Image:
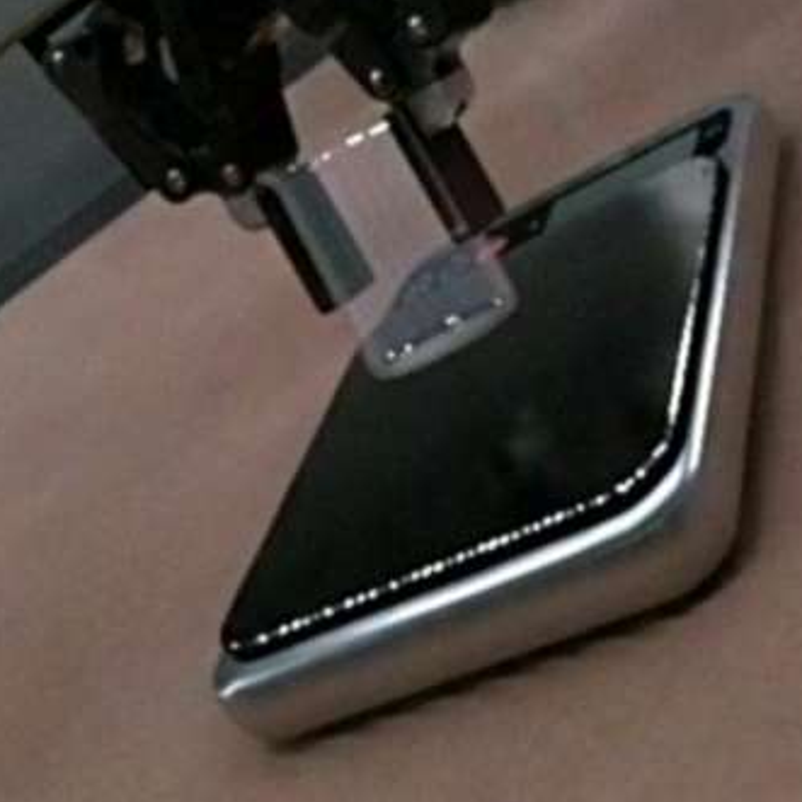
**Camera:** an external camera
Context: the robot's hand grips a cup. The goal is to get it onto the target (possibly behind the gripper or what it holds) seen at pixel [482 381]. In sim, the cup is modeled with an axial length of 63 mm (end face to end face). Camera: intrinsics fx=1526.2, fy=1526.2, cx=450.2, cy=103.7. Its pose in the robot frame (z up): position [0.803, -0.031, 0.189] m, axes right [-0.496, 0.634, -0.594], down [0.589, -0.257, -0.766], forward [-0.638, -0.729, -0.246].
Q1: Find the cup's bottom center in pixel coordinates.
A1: (448, 343)
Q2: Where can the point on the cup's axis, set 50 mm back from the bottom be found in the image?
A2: (362, 176)
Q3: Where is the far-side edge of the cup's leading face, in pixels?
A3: (439, 338)
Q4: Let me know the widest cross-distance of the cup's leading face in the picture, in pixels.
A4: 155 px
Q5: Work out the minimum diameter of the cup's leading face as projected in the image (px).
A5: 19 px
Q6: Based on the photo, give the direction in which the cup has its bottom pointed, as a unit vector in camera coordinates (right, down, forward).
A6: [0.46, 0.89, -0.02]
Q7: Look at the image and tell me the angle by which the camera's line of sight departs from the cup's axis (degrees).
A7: 83.2°
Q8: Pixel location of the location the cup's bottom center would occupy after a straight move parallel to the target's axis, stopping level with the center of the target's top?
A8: (479, 381)
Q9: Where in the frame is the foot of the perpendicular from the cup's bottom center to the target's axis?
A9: (451, 343)
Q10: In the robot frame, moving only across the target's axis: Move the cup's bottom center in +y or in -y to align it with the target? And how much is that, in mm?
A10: +y, 1.0 mm
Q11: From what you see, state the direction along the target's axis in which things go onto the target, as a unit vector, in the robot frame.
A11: [0.00, 0.00, -1.00]
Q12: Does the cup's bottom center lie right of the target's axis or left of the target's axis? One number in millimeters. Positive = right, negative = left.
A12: -0.5
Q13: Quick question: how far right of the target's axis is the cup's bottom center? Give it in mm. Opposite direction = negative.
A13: -0.5
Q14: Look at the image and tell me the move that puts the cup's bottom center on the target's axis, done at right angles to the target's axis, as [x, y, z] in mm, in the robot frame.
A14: [0.1, 1.0, 0.0]
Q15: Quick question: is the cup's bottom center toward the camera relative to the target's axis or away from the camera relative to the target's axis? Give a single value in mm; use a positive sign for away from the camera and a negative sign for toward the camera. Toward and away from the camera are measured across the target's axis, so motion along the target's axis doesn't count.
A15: 0.9
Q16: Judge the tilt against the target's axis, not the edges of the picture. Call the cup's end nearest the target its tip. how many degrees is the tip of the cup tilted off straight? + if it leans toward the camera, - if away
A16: +14.3°
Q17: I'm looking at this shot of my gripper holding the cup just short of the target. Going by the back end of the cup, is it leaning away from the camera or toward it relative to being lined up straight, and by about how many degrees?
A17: Away from the camera, 14.3°
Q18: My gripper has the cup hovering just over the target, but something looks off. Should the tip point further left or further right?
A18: Further right.
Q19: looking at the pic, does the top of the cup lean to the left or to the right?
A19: right
